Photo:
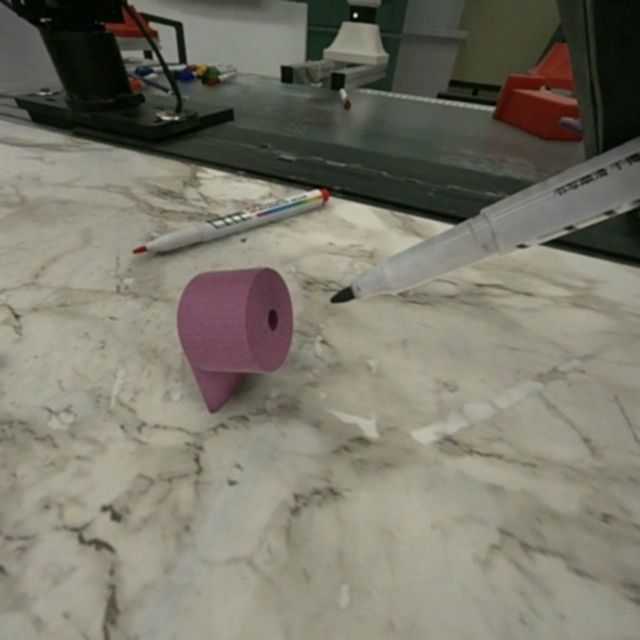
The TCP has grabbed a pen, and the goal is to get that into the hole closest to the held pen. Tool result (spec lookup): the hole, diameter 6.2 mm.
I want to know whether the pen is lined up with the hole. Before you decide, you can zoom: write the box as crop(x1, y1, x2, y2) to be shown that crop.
crop(200, 190, 440, 430)
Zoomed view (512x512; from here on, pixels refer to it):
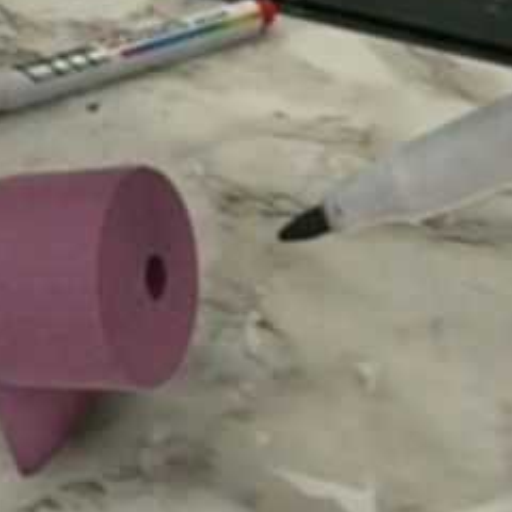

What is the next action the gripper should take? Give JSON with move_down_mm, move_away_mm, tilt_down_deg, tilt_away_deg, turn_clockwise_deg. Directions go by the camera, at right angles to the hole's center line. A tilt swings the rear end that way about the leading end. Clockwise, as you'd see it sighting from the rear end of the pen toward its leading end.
{"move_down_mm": 4.5, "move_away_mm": 4.8, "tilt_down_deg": 19, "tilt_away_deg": 9, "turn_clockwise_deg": 0}
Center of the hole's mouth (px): (156, 277)
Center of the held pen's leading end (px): (278, 238)
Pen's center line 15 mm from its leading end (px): (398, 187)
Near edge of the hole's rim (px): (144, 278)
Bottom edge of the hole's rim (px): (156, 300)
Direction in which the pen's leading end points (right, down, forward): [-0.84, 0.33, 0.44]
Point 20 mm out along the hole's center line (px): (301, 274)
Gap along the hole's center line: 18.4 mm
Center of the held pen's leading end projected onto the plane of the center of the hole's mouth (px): (137, 243)
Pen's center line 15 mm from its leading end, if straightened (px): (409, 233)
